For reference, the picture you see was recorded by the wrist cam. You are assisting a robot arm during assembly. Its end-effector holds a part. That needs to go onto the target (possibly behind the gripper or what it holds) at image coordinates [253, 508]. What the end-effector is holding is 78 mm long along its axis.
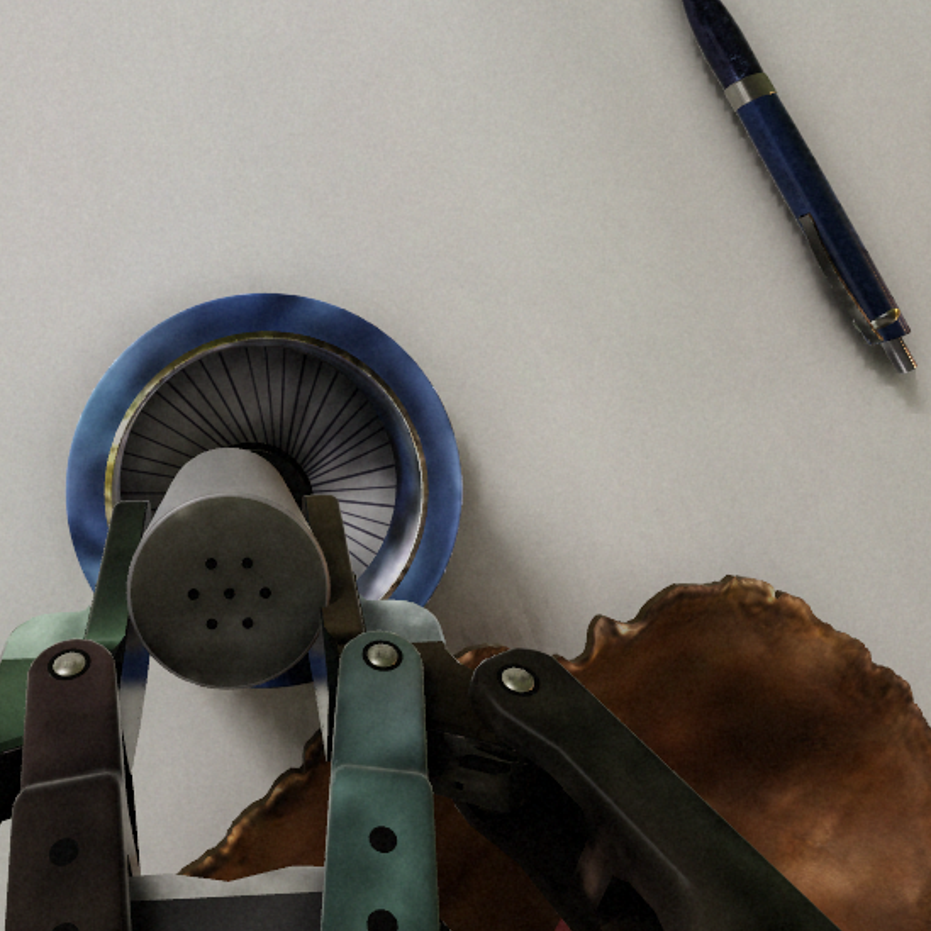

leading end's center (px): (228, 509)
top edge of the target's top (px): (253, 450)
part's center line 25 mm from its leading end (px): (228, 528)
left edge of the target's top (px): (194, 509)
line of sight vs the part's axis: 9°
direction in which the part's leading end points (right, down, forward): [-0.08, -0.14, 0.99]
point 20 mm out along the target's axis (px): (261, 519)
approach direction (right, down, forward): [-0.14, -0.10, 0.99]
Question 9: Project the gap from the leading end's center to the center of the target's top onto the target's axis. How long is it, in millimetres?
Unclear from nearly end-on: about 0 to 11 mm. A look from the side would help.
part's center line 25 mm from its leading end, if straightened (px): (234, 524)
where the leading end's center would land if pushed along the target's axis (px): (228, 508)
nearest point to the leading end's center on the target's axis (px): (254, 509)
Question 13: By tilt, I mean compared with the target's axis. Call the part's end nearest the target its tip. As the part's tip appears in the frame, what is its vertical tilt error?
Tip tilted up
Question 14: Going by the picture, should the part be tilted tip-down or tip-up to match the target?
tip-down
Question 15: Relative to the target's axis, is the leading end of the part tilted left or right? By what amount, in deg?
right, 3°
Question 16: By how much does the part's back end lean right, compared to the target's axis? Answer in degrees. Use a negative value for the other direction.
-3
